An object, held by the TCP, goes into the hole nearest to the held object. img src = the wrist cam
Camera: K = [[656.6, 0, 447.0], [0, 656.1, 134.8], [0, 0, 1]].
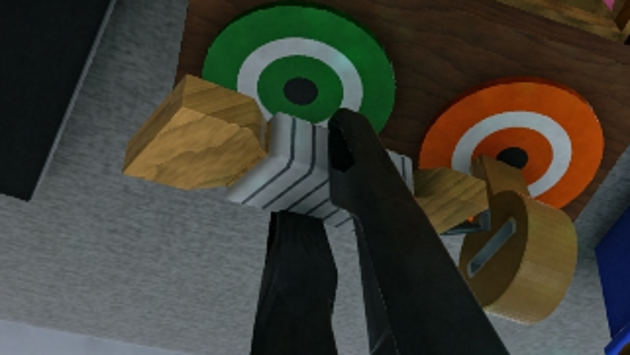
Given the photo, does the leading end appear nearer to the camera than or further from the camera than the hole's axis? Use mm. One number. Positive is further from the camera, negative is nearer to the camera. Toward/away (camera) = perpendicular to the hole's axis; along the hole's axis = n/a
0.9

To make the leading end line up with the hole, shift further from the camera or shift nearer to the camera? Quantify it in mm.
0.9 mm nearer

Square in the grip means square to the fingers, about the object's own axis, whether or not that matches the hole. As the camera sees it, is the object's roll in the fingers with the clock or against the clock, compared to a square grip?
with the clock

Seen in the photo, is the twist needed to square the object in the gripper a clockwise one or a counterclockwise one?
It's a counterclockwise twist.

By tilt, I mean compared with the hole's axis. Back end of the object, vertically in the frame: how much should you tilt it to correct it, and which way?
3°, up

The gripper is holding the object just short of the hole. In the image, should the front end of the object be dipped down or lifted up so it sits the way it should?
down

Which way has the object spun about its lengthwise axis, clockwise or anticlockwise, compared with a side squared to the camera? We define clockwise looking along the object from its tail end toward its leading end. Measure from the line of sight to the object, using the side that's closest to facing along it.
anticlockwise

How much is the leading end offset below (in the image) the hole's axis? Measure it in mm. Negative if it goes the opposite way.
-5.2

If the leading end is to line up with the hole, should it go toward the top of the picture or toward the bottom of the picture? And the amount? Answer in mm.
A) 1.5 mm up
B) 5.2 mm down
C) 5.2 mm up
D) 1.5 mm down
B

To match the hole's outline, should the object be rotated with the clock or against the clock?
against

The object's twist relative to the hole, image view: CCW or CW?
CW

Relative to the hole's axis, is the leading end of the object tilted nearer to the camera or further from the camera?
further

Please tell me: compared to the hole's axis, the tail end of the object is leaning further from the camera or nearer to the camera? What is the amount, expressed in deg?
13 degrees nearer
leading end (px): (489, 227)
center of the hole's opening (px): (490, 247)
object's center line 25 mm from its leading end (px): (422, 207)
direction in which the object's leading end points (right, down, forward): [0.74, 0.30, 0.60]
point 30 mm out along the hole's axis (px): (399, 214)
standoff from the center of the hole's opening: 2.3 mm
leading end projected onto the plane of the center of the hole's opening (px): (495, 229)
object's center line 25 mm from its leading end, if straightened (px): (413, 199)
